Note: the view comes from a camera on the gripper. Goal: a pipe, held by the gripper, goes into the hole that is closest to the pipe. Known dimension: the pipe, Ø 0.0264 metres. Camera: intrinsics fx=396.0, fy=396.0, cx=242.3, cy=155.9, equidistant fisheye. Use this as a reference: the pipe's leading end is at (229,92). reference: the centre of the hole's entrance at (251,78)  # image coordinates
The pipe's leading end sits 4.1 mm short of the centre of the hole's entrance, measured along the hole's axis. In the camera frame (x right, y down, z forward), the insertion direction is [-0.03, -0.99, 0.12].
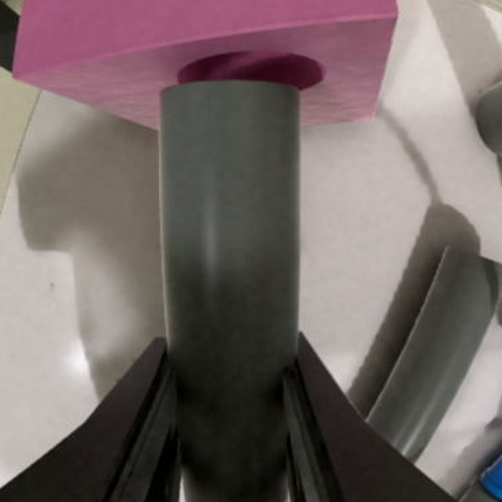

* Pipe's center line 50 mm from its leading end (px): (232,343)
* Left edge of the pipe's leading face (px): (160,93)
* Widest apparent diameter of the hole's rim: 150 px
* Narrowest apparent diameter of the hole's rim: 47 px
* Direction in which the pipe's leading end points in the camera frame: [-0.01, -1.00, -0.01]
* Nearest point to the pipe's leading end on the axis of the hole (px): (252,98)
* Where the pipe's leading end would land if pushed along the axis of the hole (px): (229,71)
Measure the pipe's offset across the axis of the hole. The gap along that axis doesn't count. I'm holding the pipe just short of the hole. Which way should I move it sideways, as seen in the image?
Right.
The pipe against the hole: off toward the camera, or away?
toward the camera
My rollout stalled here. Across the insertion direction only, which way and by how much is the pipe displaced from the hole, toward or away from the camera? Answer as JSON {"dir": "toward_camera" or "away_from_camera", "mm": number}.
{"dir": "toward_camera", "mm": 4.9}
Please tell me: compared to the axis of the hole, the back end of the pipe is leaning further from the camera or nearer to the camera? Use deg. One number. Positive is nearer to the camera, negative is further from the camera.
-7
